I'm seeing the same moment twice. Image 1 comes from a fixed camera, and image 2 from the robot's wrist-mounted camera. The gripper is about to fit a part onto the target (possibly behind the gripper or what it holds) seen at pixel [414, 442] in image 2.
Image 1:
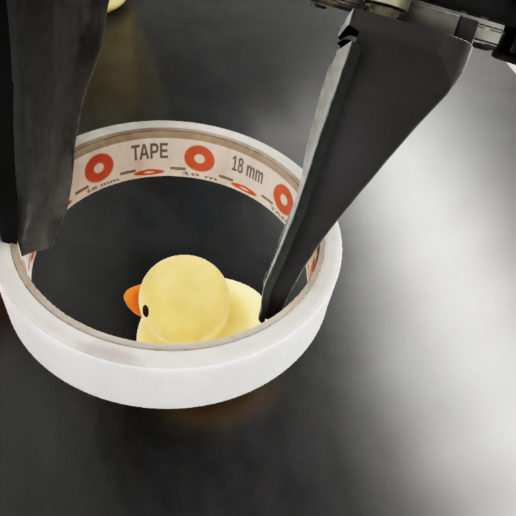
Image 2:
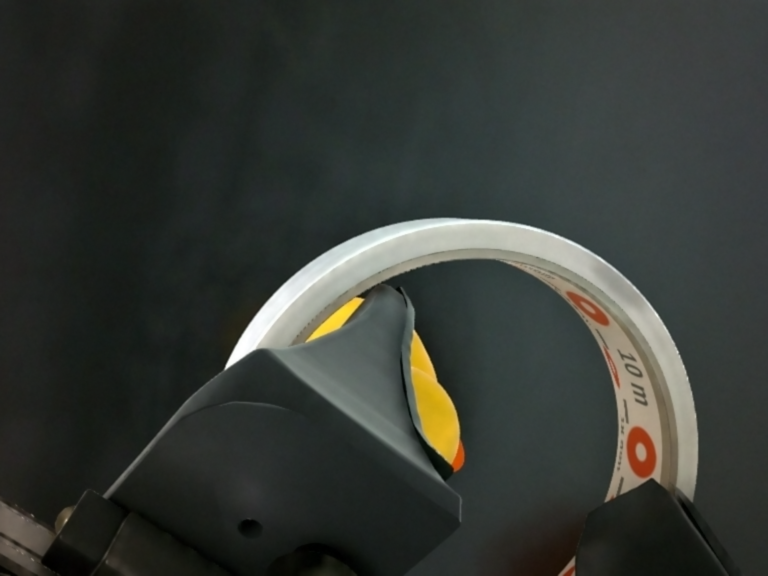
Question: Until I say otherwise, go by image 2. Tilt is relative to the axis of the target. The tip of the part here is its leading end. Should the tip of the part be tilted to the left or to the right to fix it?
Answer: The tip should be tilted to the left.

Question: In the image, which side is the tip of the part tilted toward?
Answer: Right

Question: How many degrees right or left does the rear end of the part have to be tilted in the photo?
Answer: 2° right.

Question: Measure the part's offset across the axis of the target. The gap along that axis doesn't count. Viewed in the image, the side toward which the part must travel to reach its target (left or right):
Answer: Left

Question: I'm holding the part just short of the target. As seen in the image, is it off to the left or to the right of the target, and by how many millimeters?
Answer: To the right, 3.5 mm

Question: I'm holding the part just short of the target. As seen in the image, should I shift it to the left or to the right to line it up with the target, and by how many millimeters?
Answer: To the left, 3.5 mm

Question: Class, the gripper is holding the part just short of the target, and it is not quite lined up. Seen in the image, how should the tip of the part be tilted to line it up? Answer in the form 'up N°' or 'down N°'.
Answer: down 3°

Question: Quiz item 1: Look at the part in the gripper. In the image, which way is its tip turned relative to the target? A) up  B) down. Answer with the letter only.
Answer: A
